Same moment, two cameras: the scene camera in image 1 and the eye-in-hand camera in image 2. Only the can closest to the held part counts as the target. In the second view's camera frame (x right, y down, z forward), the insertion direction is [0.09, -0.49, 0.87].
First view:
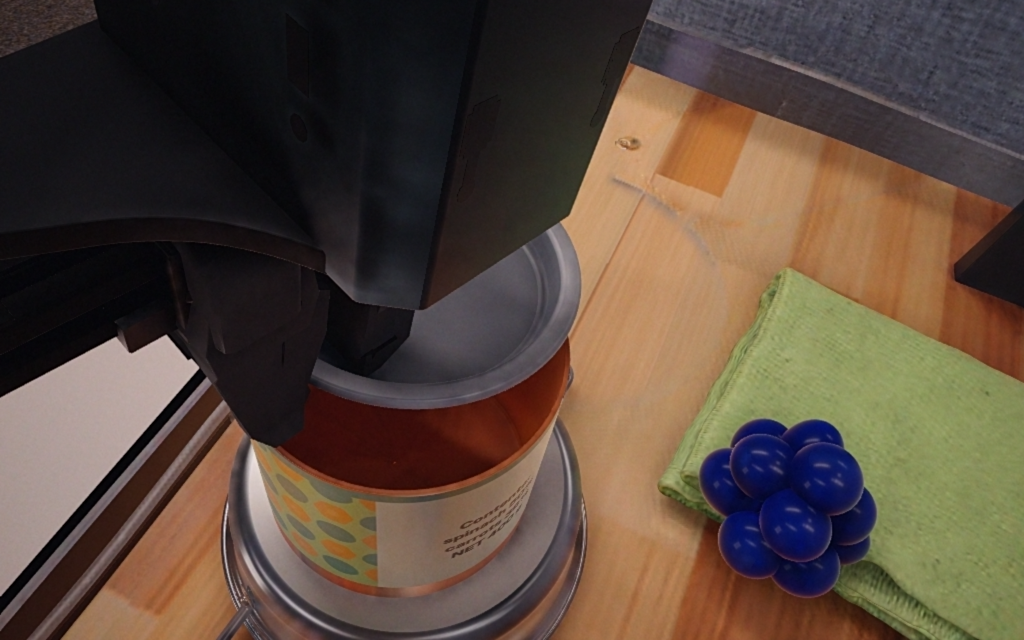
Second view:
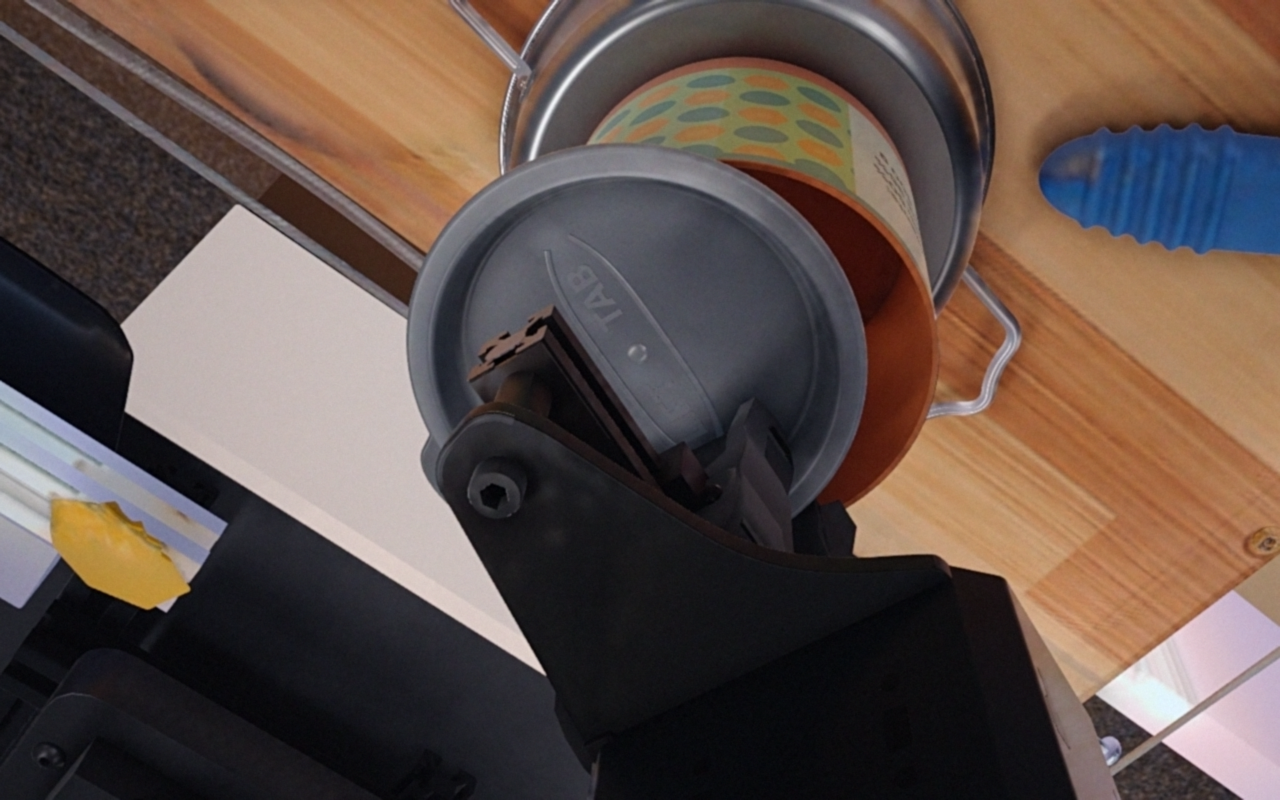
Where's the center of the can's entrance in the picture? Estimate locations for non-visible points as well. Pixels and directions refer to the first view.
[406, 339]

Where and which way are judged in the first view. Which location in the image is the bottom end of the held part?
[411, 281]

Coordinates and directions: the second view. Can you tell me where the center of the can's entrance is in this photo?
[721, 364]

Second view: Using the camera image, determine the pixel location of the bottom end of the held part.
[638, 352]

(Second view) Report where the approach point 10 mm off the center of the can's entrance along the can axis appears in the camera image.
[718, 398]

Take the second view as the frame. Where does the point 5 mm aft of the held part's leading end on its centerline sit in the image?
[633, 367]

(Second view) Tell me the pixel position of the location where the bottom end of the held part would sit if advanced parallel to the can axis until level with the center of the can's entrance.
[639, 345]

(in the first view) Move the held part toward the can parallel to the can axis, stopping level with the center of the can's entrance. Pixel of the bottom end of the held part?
[410, 288]

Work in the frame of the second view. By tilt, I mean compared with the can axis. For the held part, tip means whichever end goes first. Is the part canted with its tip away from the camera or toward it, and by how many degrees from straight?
Tip away from the camera, 1.9°

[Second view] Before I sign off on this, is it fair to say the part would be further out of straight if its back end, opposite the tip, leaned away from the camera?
No

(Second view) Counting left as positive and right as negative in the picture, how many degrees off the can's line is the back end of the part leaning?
3.0°

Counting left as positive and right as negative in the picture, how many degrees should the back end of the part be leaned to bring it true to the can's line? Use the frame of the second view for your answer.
-3.0°

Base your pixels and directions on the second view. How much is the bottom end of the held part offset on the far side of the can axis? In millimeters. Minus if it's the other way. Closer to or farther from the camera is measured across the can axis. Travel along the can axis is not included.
-1

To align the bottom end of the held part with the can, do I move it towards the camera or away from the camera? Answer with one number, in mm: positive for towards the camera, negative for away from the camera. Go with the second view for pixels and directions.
-1

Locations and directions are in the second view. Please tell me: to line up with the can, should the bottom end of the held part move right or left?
Right

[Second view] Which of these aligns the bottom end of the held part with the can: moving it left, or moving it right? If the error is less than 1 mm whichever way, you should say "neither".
Right
